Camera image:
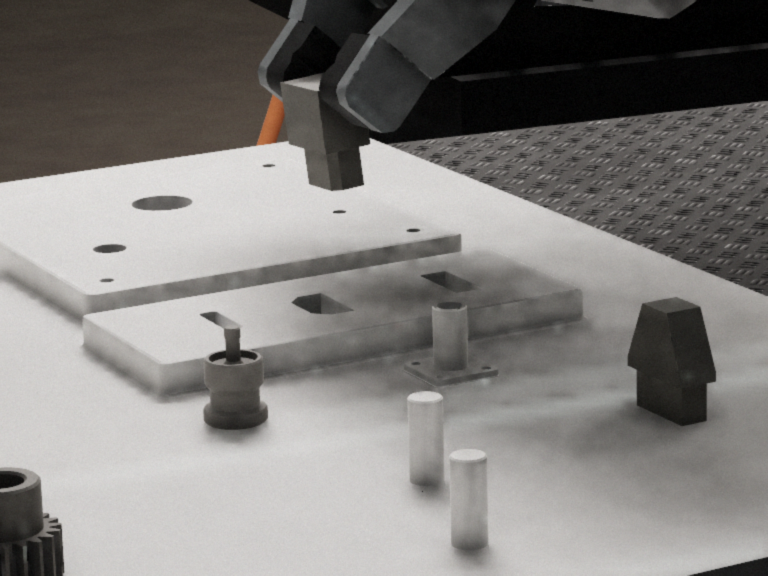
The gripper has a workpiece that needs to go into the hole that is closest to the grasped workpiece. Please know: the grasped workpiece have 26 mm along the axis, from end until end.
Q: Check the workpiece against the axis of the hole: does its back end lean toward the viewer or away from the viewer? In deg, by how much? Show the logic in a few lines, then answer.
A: Bottom at (334, 184)
20 mm back along its center line: (323, 104)
If it were straight, that would be at (332, 104)
The difference has a component of 0.5 px away from the viewer
At about 0.87 px/mm, that's 0.5 / 0.87 = 0.6 mm
Its back end leans asin(0.6 / 20) = 2° that way, so its bottom points toward the viewer
=> away, 2°
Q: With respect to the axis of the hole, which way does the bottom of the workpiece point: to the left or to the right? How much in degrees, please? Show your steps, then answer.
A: Bottom at (334, 184)
20 mm back along its center line: (323, 104)
If it were straight, that would be at (332, 104)
The difference has a component of 8.2 px to the left
At about 4.09 px/mm, that's 8.2 / 4.09 = 2.0 mm
Its back end leans asin(2.0 / 20) = 6° that way, so its bottom points to the right
=> right, 6°
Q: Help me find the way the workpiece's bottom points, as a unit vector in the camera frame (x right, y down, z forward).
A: [0.13, 0.96, 0.25]
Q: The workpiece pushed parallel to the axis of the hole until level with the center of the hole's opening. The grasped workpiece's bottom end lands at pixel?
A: (338, 304)
